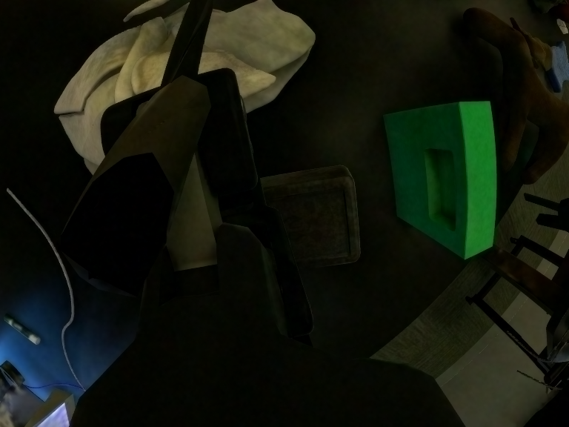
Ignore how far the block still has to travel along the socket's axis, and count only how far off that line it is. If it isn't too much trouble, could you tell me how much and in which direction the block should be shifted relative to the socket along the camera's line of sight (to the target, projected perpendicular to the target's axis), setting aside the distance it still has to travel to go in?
6 mm away from the camera

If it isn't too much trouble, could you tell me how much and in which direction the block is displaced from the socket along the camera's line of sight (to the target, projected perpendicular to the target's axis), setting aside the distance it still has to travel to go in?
6 mm toward the camera

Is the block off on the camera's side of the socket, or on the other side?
the camera's side

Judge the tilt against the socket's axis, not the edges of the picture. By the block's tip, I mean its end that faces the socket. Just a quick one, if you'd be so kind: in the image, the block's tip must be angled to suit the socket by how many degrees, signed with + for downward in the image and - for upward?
-6.1°

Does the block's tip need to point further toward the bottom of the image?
No

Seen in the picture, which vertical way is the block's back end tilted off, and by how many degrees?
Up, 6.1°

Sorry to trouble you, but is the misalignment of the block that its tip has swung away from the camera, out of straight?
No
